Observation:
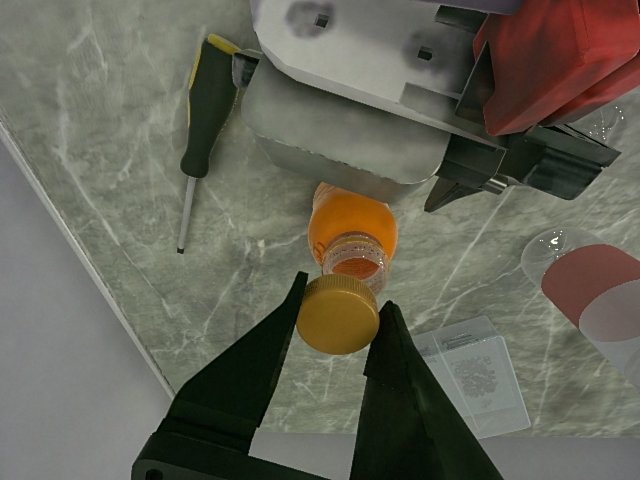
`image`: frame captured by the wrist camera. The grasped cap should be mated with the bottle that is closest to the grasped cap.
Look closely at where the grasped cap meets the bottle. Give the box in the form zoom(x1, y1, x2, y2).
zoom(230, 230, 420, 420)
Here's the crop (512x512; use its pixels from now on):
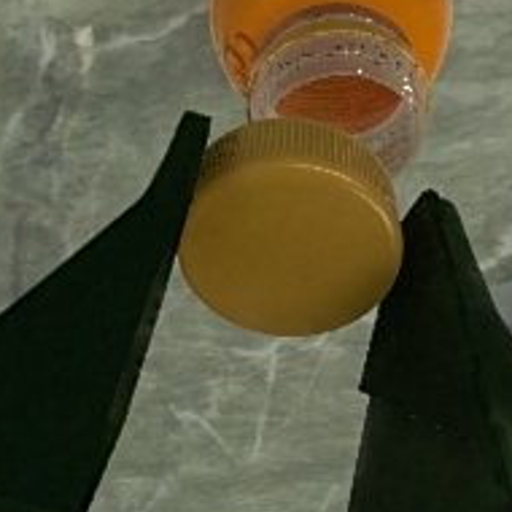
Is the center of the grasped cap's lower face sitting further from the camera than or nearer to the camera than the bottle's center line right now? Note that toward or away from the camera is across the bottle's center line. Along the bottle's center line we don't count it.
further
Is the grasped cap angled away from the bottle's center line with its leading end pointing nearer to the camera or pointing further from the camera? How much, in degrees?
further, 6.7°
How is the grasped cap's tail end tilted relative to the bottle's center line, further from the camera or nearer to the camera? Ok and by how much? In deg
nearer, 6.7°
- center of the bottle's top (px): (340, 138)
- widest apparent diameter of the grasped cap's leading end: 214 px
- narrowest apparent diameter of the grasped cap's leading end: 174 px
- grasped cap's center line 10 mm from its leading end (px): (287, 244)
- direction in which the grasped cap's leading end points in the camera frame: [0.07, -0.40, 0.91]
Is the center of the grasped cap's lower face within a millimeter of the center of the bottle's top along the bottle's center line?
no
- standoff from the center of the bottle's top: 18.2 mm
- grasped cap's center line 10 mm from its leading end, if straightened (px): (288, 249)
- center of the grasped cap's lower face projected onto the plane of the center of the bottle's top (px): (288, 147)
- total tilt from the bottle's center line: 6.7°
